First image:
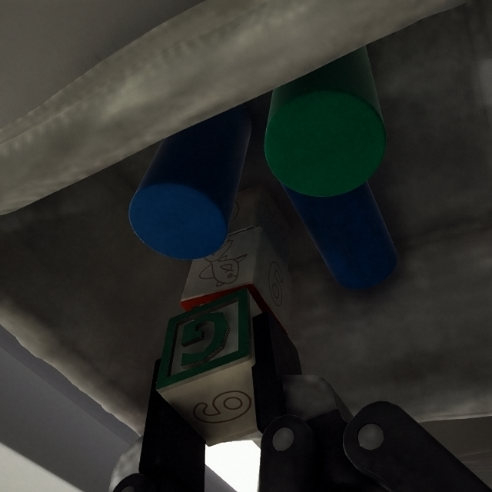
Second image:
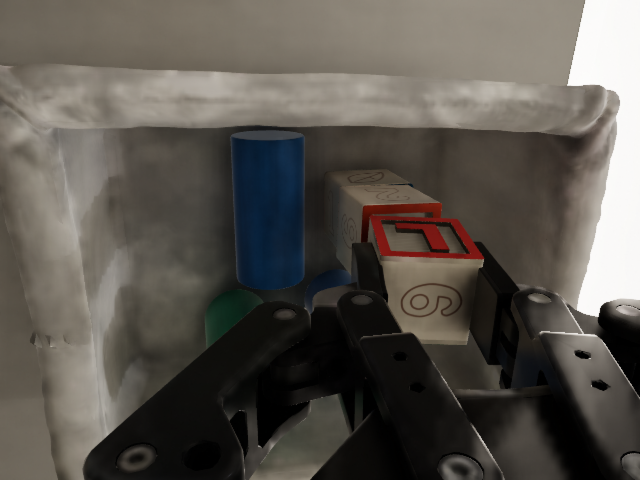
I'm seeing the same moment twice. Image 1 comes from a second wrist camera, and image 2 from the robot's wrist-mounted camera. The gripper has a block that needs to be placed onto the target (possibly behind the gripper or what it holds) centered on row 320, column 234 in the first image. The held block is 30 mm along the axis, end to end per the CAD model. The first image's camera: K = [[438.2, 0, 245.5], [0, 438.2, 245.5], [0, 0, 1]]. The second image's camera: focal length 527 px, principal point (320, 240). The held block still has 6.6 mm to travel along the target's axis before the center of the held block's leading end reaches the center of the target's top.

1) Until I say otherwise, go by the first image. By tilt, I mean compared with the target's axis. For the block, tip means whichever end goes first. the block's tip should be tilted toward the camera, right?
yes
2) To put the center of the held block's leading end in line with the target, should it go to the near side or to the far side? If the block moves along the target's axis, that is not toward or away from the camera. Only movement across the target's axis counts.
far side
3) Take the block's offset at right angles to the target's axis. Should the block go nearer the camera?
No
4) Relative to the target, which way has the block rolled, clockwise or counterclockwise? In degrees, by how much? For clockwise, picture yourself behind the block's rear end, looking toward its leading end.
0°
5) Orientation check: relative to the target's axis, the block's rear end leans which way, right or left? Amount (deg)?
right, 7°
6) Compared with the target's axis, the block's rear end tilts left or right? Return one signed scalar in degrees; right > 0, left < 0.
7
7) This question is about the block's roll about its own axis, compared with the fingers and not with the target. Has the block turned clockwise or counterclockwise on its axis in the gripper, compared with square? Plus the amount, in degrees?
clockwise, 3°
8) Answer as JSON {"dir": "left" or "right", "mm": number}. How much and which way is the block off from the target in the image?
{"dir": "left", "mm": 1.5}
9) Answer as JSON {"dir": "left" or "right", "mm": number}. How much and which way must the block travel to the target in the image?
{"dir": "right", "mm": 1.5}
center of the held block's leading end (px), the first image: (228, 332)
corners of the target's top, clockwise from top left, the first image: (178, 303), (252, 284), (289, 336), (219, 350)
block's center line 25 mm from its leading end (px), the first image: (227, 391)
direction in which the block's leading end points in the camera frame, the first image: [-0.02, -0.52, 0.85]
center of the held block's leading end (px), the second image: (408, 256)
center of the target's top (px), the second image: (400, 245)
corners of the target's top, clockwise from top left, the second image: (362, 205), (443, 202), (434, 281), (358, 287)
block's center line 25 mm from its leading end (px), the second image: (422, 294)
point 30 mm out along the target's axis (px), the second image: (437, 278)
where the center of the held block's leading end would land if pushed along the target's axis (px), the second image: (401, 250)
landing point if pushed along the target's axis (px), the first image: (230, 317)
